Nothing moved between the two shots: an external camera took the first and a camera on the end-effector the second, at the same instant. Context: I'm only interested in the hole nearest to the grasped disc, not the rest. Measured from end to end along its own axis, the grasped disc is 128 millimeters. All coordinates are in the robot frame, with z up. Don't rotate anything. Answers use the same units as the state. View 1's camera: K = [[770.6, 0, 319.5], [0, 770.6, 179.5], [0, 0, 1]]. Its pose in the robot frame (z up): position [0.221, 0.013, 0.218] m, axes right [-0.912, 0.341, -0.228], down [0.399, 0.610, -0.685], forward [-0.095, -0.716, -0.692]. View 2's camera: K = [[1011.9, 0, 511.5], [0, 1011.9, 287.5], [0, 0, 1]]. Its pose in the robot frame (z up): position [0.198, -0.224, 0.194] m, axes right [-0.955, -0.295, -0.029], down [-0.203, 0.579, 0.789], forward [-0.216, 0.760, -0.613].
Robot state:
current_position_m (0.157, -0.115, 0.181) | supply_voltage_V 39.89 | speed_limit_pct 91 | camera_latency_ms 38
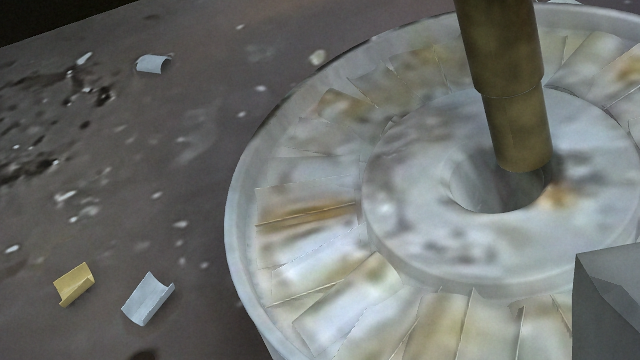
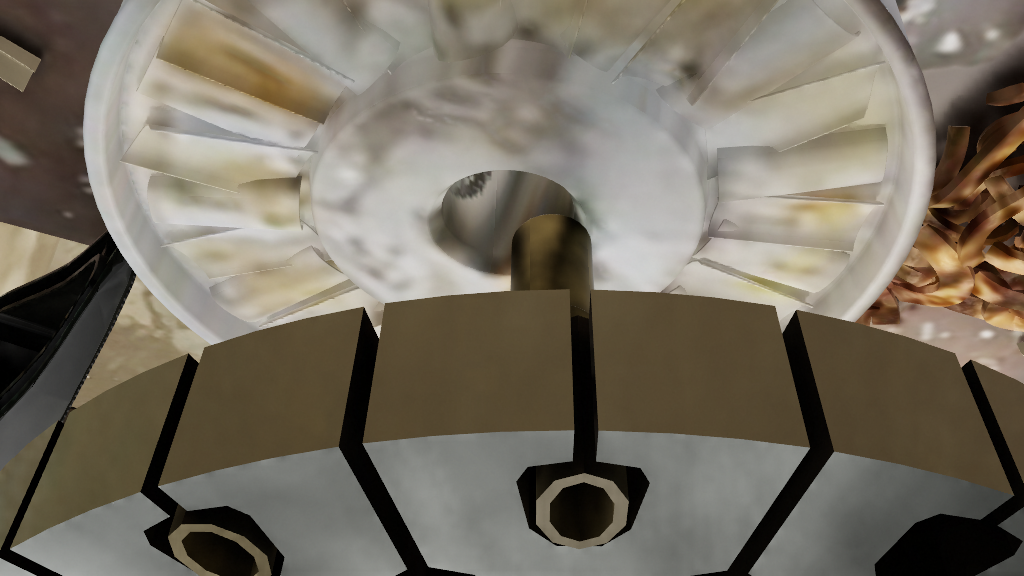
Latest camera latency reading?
38 ms
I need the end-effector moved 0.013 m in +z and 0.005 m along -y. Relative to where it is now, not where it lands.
(0.000, -0.005, 0.013)
